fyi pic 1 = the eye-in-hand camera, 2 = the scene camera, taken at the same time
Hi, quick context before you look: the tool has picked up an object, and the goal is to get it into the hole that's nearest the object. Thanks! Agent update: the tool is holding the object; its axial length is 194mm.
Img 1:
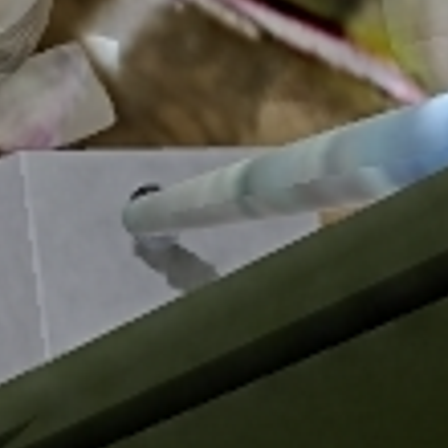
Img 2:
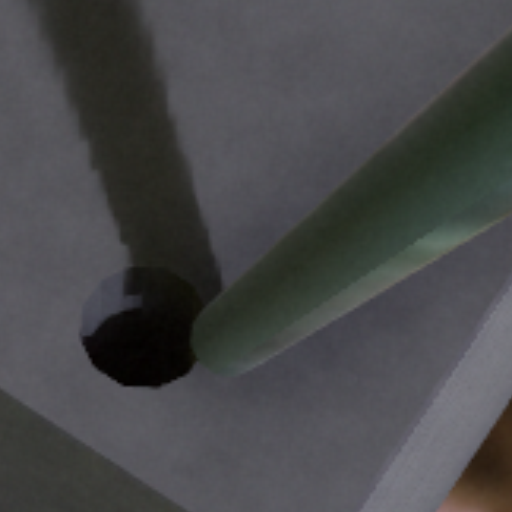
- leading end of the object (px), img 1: (140, 218)
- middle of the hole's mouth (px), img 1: (154, 217)
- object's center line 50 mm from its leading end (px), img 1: (371, 163)
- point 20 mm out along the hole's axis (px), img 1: (289, 172)
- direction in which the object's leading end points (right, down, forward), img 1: [-0.44, 0.13, 0.89]
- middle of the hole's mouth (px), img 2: (144, 326)
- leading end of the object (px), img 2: (226, 339)
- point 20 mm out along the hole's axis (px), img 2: (146, 176)
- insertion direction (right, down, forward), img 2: [-0.01, 0.39, 0.92]
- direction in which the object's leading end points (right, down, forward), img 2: [-0.29, 0.30, 0.91]
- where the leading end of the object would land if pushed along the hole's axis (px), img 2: (224, 362)
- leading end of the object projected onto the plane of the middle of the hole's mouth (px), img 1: (118, 225)
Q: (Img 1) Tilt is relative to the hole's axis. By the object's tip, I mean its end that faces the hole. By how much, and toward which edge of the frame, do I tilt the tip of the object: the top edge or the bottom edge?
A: 2° toward the bottom edge
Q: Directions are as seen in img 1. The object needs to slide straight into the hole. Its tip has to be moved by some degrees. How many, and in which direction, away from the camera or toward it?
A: 17 degrees, toward the camera.
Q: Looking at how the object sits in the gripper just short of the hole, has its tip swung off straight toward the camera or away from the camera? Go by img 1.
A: Its tip has swung 17° away from the camera.
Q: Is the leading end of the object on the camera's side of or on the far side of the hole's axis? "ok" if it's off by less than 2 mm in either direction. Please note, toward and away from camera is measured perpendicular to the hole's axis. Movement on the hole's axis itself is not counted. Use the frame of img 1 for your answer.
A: camera's side
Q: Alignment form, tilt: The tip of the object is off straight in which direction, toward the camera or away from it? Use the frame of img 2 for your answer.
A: The tip is off straight by 3° away from the camera.
